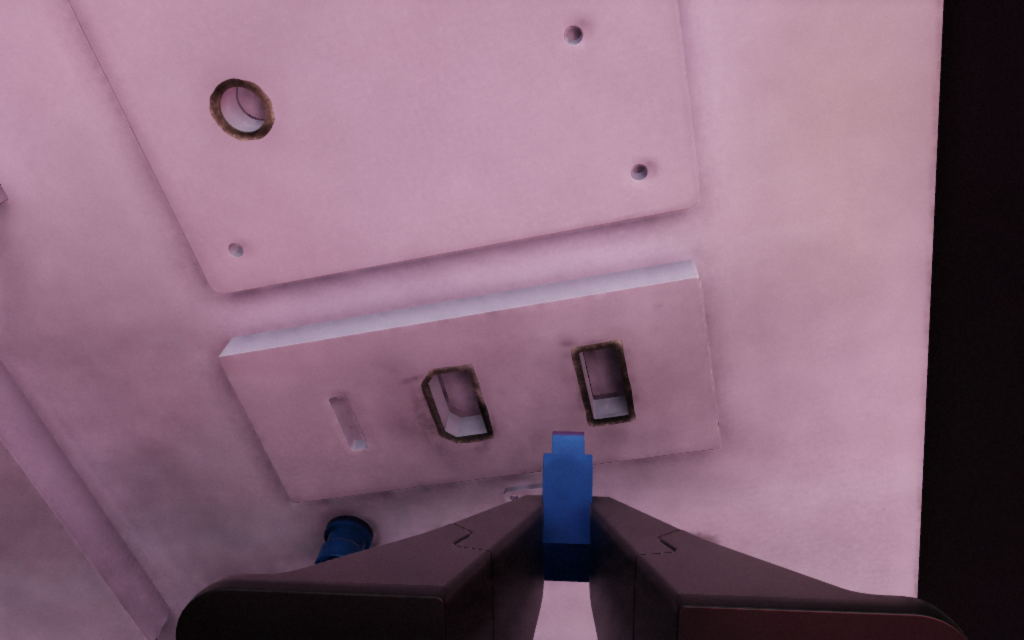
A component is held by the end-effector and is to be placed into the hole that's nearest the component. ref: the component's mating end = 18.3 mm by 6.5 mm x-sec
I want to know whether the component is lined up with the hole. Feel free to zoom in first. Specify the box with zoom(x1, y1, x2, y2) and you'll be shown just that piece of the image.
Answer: zoom(350, 240, 710, 600)
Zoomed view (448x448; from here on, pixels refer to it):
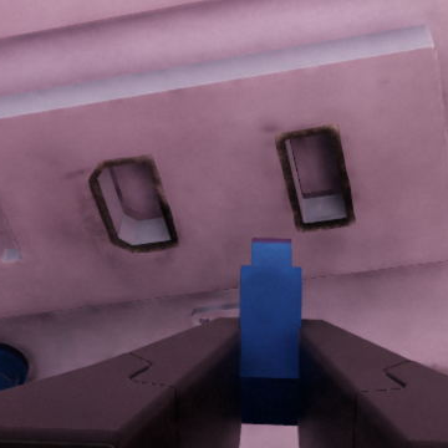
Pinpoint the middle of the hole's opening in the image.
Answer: (316, 180)
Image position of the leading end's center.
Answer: (271, 281)
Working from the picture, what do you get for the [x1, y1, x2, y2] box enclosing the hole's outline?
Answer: [283, 132, 348, 226]
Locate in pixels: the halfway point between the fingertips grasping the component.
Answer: (276, 340)
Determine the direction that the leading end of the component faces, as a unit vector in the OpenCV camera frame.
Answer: [0.08, -0.50, 0.86]
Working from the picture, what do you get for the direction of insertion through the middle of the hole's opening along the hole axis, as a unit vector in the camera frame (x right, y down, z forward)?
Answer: [0.07, -0.52, 0.85]
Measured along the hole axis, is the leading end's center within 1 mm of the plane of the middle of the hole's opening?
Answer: No
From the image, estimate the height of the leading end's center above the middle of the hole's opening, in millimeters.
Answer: 27.1 mm
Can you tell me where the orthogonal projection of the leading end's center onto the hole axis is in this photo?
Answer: (321, 276)
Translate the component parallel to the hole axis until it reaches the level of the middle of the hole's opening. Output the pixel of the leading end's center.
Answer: (272, 185)
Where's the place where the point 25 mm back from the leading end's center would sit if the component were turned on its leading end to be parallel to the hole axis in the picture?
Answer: (270, 397)
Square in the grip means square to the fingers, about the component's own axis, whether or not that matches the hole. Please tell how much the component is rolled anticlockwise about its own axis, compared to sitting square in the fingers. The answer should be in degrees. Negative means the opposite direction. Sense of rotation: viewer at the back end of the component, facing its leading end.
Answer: 0
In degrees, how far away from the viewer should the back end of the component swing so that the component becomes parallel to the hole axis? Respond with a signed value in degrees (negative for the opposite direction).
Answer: 1
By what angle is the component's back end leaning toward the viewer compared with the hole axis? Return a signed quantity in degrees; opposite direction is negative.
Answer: 1
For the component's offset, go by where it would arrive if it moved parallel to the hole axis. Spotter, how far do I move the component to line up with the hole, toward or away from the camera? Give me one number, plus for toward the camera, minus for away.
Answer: +1.0 mm
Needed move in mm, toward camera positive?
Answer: 1.0 mm
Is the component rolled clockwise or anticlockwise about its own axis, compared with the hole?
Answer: Clockwise
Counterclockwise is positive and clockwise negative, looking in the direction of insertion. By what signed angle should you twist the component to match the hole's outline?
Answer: +12°
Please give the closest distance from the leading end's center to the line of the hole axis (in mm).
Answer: 8.5 mm
